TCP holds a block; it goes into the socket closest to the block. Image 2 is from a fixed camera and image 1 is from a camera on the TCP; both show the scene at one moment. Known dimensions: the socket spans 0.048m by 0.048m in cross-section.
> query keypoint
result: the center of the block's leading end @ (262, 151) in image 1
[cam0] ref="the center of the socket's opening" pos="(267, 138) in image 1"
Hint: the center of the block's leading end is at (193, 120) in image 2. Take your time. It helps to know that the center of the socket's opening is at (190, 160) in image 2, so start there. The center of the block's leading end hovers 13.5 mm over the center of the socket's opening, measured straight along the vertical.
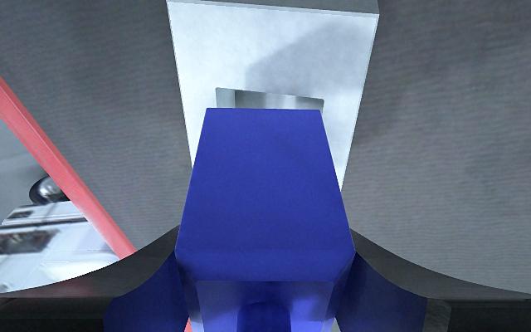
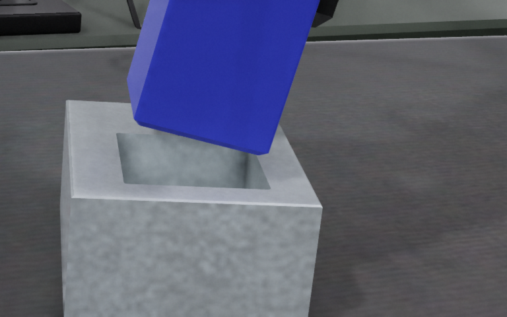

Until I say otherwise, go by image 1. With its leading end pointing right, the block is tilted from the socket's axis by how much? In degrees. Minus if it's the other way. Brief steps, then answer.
Leading end at (262, 151)
50 mm back along its center line: (263, 243)
If it were straight, that would be at (232, 241)
The difference has a component of 29.2 px right
At about 2.99 px/mm, that's 29.2 / 2.99 = 9.8 mm
Its tail end leans asin(9.8 / 50) = 11° that way, so its leading end points left
Answer: -11
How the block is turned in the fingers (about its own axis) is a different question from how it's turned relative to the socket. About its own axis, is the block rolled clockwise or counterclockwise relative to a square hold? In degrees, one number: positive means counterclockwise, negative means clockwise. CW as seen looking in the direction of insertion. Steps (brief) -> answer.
Across its leading end, its midline runs from (211, 150) to (312, 151)
Square in the fingers, that would run from (211, 150) to (312, 151)
So it's rolled about 0°
Answer: 0
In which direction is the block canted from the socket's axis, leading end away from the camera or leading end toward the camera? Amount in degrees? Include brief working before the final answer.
If it were straight, the block would be seen about 40° from end-on
It's seen about 38° from end-on
Its tail end leans 40 - 38 = 2° toward the camera, so its leading end points away from the camera
Answer: away, 2 degrees
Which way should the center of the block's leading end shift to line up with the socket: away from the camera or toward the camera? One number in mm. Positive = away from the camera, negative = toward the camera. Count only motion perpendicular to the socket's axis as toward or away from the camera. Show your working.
Image 1: leading end at (262, 151), socket at (267, 138)
Image 2: leading end at (193, 120), socket at (190, 160)
Let g be the gap along the axis, d the offset away from image 1's camera, and s the offset to the right in image 1
s ≈ -0.5 mm
In image 1 it looks 6.2 mm out along the axis: 0.61 g + 0.8 d = 6.2
In image 2 it looks 13.5 mm out along the axis: 0.94 g - 0.35 d - 0.03 s = 13.5
Solving: g = 13.4 mm, d = -2.5 mm
Answer: 2.5
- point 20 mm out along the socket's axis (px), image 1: (258, 164)
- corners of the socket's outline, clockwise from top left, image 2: (116, 132), (249, 139), (271, 189), (124, 183)
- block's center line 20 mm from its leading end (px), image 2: (210, 65)
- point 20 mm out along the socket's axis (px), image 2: (195, 104)
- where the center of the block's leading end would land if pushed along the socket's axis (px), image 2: (190, 157)
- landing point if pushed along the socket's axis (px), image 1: (267, 133)
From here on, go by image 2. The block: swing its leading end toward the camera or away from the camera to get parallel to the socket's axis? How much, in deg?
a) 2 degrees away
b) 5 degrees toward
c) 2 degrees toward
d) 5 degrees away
a
